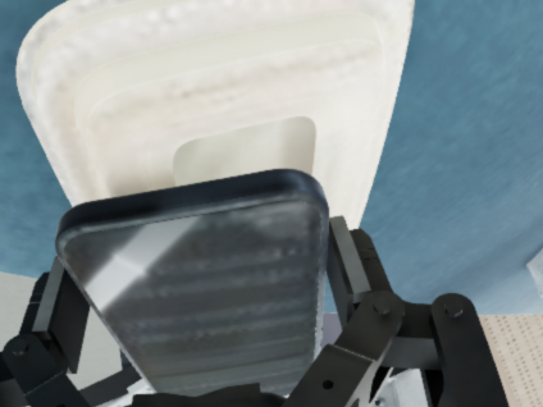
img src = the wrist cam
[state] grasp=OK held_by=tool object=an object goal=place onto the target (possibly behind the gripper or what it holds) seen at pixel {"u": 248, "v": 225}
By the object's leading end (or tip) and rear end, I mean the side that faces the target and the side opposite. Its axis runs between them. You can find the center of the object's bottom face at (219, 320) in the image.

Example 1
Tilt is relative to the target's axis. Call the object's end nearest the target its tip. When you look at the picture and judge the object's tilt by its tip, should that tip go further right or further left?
The tip should go further left.

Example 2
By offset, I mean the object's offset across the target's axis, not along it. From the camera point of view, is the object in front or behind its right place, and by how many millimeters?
Behind, 30 mm

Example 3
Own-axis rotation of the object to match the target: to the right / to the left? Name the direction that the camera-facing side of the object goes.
Right

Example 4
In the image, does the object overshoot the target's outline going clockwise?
No.

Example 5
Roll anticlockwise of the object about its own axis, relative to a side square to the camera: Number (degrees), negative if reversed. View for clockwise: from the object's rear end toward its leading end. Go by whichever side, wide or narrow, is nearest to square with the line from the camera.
5.3

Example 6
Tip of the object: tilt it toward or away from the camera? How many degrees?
Toward, 8.0°

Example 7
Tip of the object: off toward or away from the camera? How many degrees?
Away, 8.0°
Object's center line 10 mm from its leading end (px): (220, 341)
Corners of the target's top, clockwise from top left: (81, 114), (386, 50), (331, 278), (168, 318)
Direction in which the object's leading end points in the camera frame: [-0.02, -0.66, 0.75]
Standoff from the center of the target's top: 24 mm
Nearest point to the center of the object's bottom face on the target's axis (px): (264, 279)
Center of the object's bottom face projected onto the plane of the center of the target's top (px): (207, 271)
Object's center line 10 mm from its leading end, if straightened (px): (224, 342)
